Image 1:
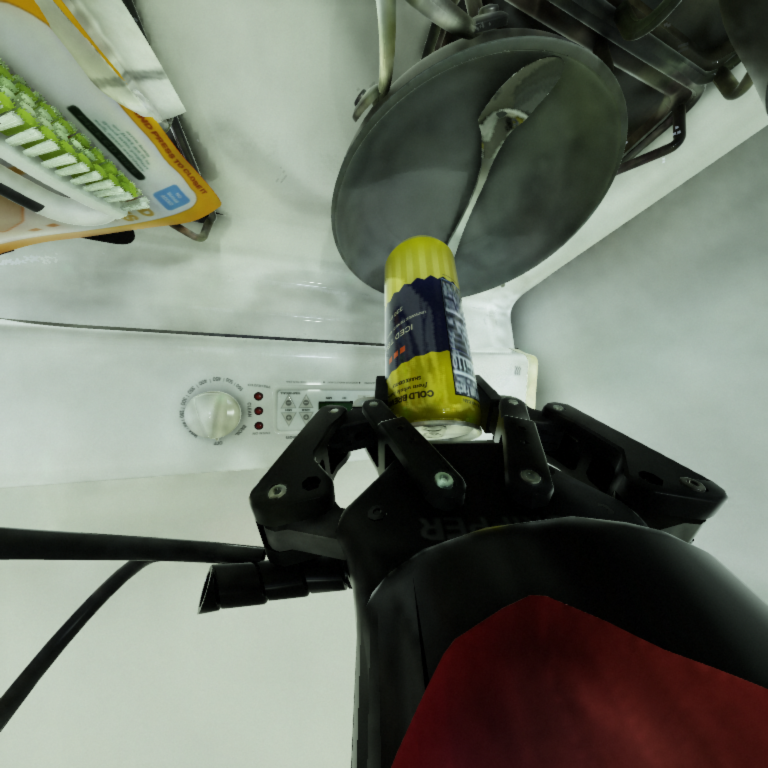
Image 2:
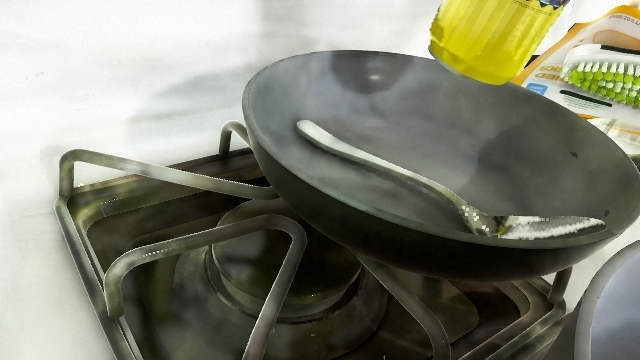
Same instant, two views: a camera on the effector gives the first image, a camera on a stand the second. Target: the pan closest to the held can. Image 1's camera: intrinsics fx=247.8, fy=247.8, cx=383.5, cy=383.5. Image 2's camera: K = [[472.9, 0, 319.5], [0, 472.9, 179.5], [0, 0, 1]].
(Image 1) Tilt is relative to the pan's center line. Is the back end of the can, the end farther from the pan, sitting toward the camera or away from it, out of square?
Toward the camera

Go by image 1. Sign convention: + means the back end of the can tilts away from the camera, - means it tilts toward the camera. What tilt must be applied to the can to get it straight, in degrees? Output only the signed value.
+13

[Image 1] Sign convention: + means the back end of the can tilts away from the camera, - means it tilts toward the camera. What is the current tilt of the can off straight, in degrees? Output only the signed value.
-13

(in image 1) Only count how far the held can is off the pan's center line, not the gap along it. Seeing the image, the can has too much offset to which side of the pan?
The left

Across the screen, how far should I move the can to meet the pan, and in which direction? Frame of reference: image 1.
33.7 mm to the right

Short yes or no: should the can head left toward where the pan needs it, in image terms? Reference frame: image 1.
No
